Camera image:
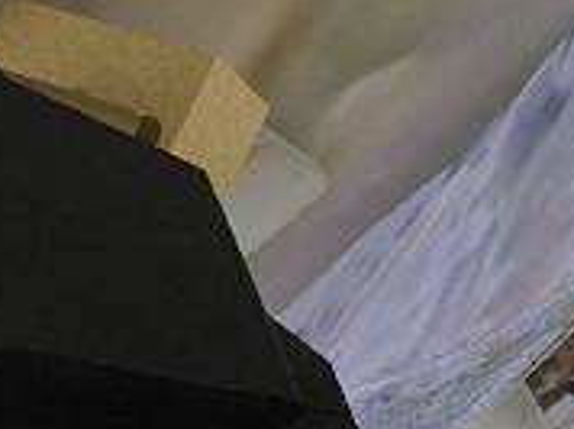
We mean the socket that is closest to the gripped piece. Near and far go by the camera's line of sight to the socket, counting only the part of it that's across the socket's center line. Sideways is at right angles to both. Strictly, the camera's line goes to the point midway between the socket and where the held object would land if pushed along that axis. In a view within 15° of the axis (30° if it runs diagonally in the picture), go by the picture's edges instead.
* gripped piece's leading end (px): (126, 124)
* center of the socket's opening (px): (144, 133)
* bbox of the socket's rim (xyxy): [127, 115, 161, 151]
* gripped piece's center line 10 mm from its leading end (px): (93, 114)
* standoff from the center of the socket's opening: 3.5 mm
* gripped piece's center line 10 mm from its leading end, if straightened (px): (99, 105)
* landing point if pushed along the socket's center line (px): (135, 130)
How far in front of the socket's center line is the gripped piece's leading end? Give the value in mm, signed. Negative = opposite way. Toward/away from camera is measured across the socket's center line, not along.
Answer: -2.4
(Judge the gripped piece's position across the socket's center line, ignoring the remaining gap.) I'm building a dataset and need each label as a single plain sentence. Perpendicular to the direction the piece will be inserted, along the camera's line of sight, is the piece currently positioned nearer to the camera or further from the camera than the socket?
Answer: It is positioned further from the camera.
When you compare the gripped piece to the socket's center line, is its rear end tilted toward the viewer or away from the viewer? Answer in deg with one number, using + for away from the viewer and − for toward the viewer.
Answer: 1
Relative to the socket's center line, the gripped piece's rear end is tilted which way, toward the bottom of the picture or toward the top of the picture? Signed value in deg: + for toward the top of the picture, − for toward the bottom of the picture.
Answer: -12
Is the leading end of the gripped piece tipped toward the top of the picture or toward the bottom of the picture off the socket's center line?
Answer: up
